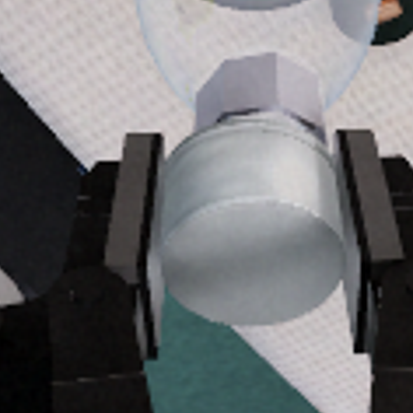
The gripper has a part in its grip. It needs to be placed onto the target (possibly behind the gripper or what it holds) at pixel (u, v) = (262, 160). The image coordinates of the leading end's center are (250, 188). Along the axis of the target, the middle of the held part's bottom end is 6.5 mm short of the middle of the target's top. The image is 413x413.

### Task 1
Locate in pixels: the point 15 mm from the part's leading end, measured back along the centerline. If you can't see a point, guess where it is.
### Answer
(252, 243)
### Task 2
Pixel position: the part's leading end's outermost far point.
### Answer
(252, 251)
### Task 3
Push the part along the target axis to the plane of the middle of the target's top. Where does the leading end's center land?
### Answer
(249, 166)
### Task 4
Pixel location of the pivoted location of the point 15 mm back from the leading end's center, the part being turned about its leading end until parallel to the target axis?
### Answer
(251, 243)
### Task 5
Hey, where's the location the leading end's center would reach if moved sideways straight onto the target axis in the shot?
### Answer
(263, 181)
